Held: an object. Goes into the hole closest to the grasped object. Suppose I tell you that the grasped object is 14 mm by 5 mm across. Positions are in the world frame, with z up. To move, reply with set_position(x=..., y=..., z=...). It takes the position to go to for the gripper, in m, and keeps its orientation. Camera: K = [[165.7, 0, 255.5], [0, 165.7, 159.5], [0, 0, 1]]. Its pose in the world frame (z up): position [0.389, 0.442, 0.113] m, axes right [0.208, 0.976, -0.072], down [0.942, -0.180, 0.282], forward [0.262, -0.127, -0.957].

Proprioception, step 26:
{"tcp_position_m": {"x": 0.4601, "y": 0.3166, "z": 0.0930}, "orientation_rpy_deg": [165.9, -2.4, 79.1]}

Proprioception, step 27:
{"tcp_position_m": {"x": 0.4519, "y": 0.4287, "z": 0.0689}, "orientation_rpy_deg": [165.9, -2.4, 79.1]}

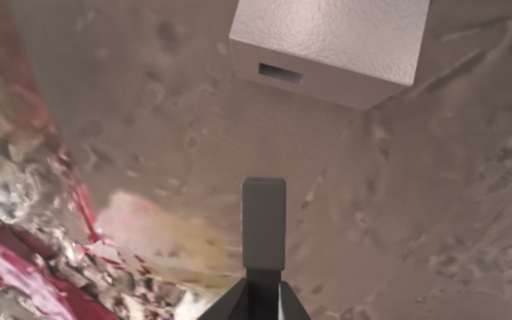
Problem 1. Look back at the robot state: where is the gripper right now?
{"x": 0.4519, "y": 0.4287, "z": 0.0689}
